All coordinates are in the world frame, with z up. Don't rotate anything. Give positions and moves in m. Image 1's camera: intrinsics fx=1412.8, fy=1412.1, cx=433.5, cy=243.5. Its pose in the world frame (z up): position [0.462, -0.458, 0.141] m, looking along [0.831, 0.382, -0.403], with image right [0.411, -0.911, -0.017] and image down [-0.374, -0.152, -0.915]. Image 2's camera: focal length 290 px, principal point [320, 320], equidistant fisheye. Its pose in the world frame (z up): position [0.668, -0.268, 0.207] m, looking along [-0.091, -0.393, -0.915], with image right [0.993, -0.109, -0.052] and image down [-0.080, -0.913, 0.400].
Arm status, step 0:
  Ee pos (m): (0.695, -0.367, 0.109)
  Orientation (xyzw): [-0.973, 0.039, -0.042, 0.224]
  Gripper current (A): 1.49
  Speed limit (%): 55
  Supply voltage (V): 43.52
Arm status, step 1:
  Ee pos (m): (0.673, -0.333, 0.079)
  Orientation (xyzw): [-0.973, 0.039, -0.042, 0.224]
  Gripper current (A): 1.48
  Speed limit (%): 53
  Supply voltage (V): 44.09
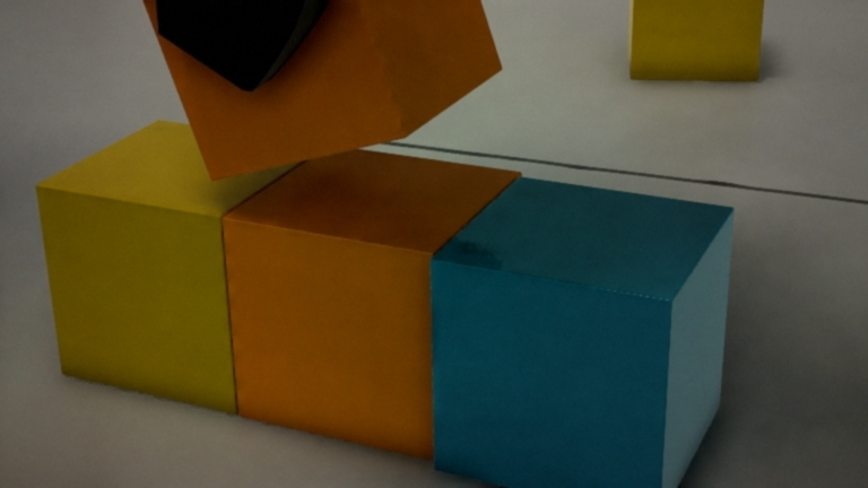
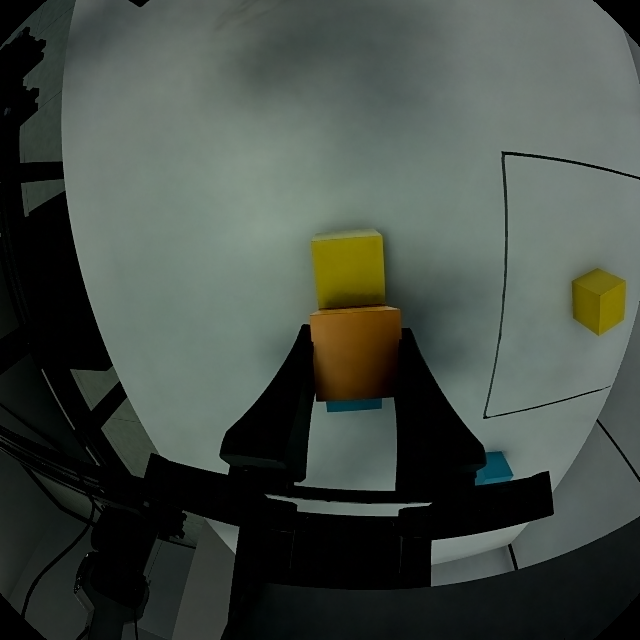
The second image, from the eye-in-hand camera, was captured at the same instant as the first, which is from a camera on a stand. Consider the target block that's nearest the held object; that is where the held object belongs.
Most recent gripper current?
1.48 A
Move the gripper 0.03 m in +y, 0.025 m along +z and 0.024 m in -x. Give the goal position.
(0.649, -0.303, 0.104)
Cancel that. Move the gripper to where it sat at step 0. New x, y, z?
(0.695, -0.367, 0.109)
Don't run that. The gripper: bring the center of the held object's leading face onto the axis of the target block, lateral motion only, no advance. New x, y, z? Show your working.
Now at (0.673, -0.333, 0.079)
Move by (0.000, -0.003, 0.000)
x: 0.673 + 0.000 = 0.673
y: -0.333 - 0.003 = -0.336
z: 0.079 + 0.000 = 0.079
Final answer: (0.673, -0.336, 0.079)
